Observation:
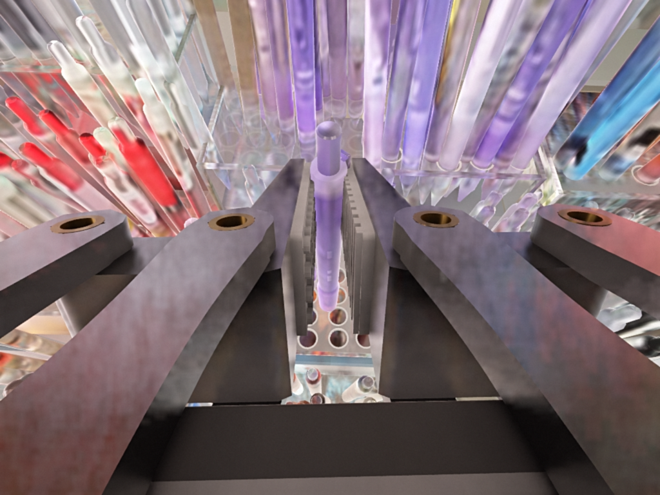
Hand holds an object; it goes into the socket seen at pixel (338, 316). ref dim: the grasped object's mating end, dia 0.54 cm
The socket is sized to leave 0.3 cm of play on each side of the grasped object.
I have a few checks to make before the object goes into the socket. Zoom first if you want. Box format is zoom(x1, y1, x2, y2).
zoom(280, 250, 380, 350)
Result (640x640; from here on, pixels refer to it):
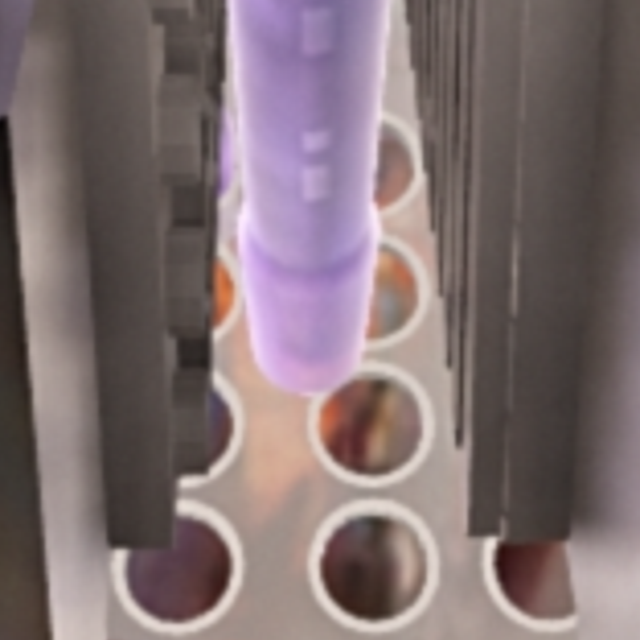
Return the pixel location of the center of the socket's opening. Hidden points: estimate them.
(370, 422)
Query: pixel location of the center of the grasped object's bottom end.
(308, 389)
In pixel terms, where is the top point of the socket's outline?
(370, 370)
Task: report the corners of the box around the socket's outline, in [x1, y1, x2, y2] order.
[317, 370, 423, 476]
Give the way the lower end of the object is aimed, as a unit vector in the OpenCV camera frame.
[-0.01, 0.46, 0.89]
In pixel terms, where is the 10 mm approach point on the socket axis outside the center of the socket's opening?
(373, 397)
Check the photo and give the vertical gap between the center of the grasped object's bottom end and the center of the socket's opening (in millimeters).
23
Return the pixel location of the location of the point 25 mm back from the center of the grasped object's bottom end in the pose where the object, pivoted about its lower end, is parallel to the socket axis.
(309, 309)
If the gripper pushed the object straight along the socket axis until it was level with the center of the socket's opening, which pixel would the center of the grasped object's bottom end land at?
(307, 448)
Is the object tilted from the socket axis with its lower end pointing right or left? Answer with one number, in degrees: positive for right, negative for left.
+0.2
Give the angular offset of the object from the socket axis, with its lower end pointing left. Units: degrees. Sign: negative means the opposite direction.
-0.2
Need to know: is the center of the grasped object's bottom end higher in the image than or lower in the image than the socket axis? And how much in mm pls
3 mm lower
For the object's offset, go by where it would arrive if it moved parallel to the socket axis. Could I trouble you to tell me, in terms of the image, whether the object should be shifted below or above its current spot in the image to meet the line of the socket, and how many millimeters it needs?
Above, 3 mm
